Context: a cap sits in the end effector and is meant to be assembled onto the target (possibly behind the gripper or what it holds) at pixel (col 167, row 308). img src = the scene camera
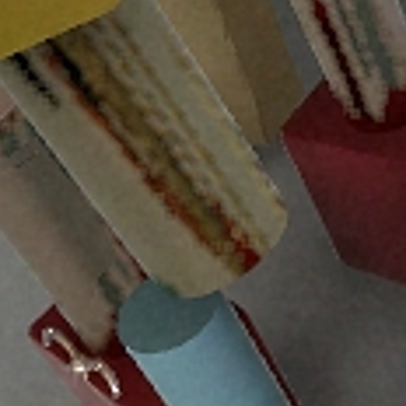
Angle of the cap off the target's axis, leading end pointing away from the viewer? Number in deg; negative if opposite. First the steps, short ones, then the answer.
If it were straight, the cap would be seen about 50° from end-on
It's seen about 62° from end-on
Its upper end leans 62 - 50 = 12° away from the viewer, so its leading end points toward the viewer
=> -12

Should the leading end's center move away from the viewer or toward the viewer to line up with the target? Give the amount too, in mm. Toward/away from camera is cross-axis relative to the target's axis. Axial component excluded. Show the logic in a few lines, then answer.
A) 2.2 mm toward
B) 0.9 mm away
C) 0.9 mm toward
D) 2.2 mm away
Leading end at (220, 244), target at (167, 308)
Gap along the axis ≈ 2.1 mm
Pushed straight on, it lands at (230, 261)
Its miss has a component of 7.5 px away from the viewer
Scale that way ≈ 8.01 px/mm
Offset = 7.5 / 8.01 = 0.9 mm
=> C

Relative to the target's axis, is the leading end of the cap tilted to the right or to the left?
Right

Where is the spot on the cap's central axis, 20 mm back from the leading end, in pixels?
(84, 49)

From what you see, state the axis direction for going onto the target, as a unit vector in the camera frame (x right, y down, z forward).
[0.44, 0.64, 0.63]

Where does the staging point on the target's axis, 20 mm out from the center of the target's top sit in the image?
(51, 132)

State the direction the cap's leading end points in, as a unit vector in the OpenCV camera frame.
[0.54, 0.71, 0.46]

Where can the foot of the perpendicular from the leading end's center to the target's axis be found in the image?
(156, 292)

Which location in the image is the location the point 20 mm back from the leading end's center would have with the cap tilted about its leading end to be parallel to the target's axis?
(111, 57)
